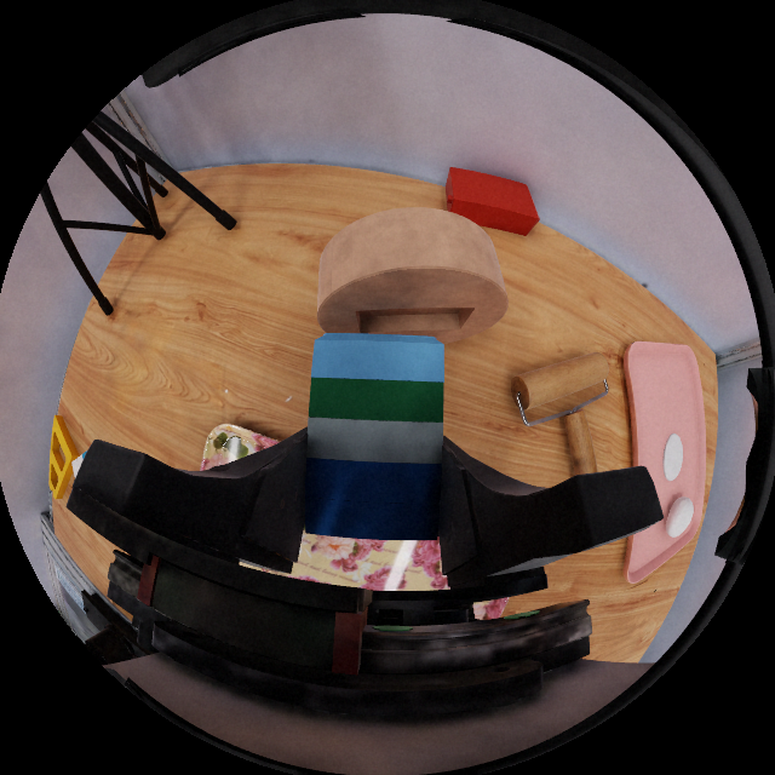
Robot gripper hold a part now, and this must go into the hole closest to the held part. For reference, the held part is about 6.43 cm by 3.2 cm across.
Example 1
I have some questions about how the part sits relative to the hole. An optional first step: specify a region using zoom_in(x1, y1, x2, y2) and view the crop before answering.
zoom_in(210, 290, 520, 600)
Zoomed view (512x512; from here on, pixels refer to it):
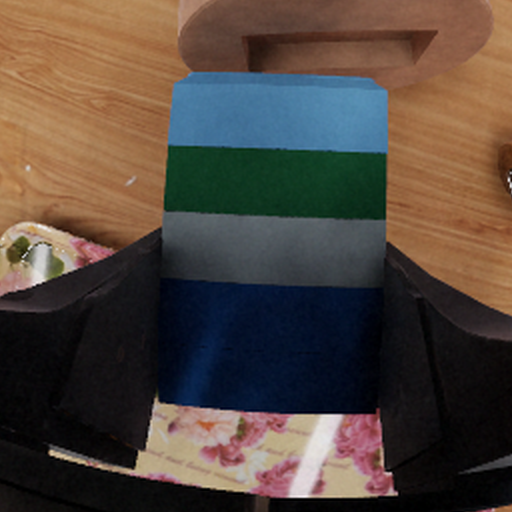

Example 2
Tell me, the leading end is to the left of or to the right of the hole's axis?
left

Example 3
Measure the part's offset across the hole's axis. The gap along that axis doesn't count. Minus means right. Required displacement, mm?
-20.1 mm
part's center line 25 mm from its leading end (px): (278, 161)
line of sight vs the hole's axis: 67.0°
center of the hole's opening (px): (337, 51)

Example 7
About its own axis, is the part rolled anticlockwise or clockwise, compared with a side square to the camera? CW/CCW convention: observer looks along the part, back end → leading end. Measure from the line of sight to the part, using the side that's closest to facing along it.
anticlockwise
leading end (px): (281, 87)
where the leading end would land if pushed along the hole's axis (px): (279, 46)

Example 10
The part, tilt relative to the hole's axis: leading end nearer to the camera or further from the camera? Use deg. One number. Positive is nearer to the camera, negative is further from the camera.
-0.5

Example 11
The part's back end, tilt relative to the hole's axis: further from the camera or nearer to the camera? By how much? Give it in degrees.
0.5° nearer
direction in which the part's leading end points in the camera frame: [0.04, -0.99, 0.17]
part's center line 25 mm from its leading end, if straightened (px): (285, 161)
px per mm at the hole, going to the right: 2.8

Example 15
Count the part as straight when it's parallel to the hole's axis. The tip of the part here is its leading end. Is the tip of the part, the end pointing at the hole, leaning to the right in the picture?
Yes
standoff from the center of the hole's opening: 14.7 mm

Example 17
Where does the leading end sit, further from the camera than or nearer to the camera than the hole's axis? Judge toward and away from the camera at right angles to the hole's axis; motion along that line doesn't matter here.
nearer

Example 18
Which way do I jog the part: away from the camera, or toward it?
away
